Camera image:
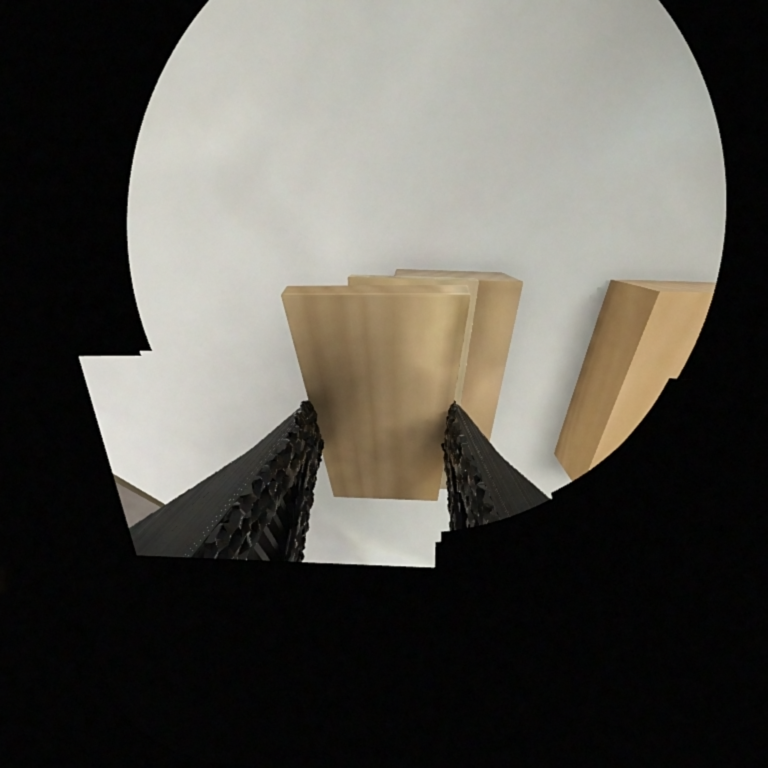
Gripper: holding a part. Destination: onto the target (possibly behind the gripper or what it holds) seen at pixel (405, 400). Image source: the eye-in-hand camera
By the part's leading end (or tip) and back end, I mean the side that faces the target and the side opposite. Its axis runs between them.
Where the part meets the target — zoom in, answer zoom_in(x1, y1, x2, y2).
zoom_in(270, 150, 740, 620)
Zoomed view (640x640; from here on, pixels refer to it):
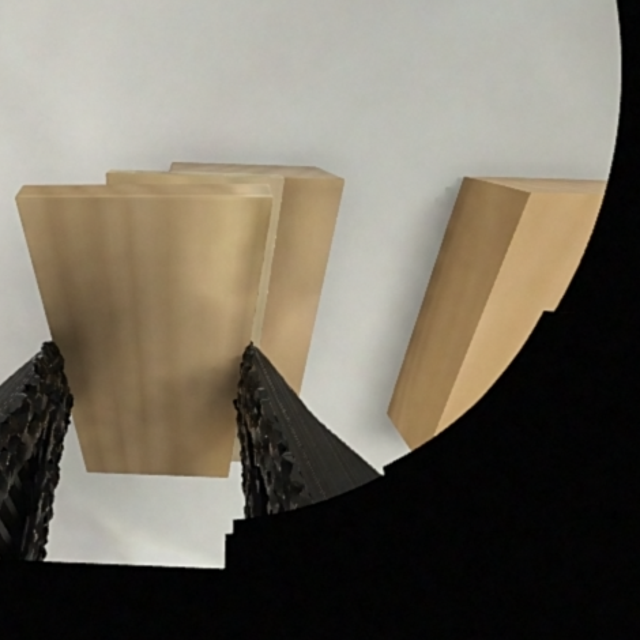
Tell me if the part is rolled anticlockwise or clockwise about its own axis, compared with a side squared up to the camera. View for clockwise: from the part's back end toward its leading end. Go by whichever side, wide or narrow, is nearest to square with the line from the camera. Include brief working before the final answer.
Across its leading end, its midline runs from [65, 358] to [242, 362]
Square to the camera, that would run from [64, 353] to [241, 368]
So it's rolled about 5° anticlockwise
Answer: anticlockwise
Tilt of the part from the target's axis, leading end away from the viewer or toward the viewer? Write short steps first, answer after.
If it were straight, the part would be seen about 32° from end-on
It's seen about 47° from end-on
Its back end leans 47 - 32 = 15° away from the viewer, so its leading end points toward the viewer
Answer: toward
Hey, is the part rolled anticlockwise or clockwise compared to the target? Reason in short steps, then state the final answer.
Across its leading end, its midline runs from [65, 358] to [242, 362]
Matched to the target, that would run from [64, 356] to [242, 365]
So it's rolled about 2° anticlockwise
Answer: anticlockwise
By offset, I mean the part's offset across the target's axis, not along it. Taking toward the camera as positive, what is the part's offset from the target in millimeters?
4.4 mm
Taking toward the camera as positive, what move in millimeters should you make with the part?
-4.4 mm
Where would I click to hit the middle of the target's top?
[184, 340]
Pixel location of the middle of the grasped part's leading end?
[152, 360]
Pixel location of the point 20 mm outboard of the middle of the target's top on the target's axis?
[185, 376]
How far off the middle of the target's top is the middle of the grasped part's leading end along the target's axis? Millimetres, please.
20.0 mm
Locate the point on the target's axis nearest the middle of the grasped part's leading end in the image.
[185, 376]
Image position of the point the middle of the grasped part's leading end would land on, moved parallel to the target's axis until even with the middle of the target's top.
[156, 326]
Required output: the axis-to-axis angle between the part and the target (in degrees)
15
